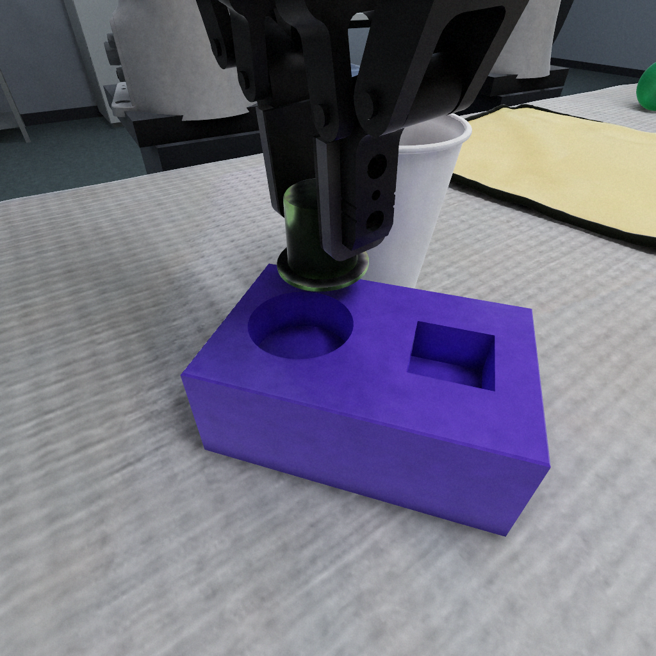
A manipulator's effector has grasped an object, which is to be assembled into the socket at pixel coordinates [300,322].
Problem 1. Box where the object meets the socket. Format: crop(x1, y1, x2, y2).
crop(150, 150, 430, 430)
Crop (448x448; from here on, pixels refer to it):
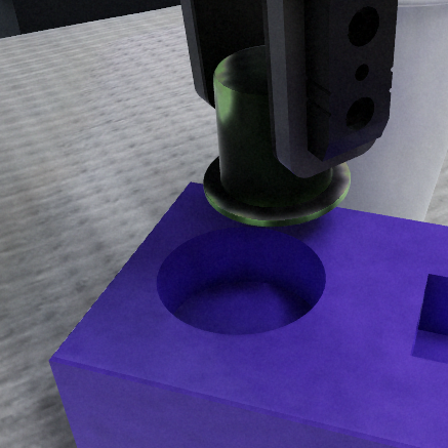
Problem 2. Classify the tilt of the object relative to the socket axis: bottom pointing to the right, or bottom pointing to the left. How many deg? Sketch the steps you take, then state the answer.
Bottom at [277, 182]
10 mm back along its center line: [274, 145]
If it were straight, that would be at [276, 143]
The difference has a component of 2.3 px to the left
At about 4.45 px/mm, that's 2.3 / 4.45 = 0.5 mm
Its tail end leans asin(0.5 / 10) = 3° that way, so its bottom points to the right
Answer: Right, 3°
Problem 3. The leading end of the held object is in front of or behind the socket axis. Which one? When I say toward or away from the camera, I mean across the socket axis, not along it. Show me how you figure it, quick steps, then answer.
Bottom at [277, 182], socket at [241, 275]
Gap along the axis ≈ 10.3 mm
Pushed straight in, it lands at [277, 218]
Its miss has a component of 56.3 px away from the viewer
Scale that way ≈ 2.59 px/mm
Offset = 56.3 / 2.59 = 21.7 mm
Answer: Behind
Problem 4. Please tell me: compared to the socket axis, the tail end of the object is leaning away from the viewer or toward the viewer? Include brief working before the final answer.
If it were straight, the object would be seen about 59° from end-on
It's seen about 55° from end-on
Its tail end leans 59 - 55 = 4° toward the viewer, so its bottom points away from the viewer
Answer: Toward
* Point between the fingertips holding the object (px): [281, 95]
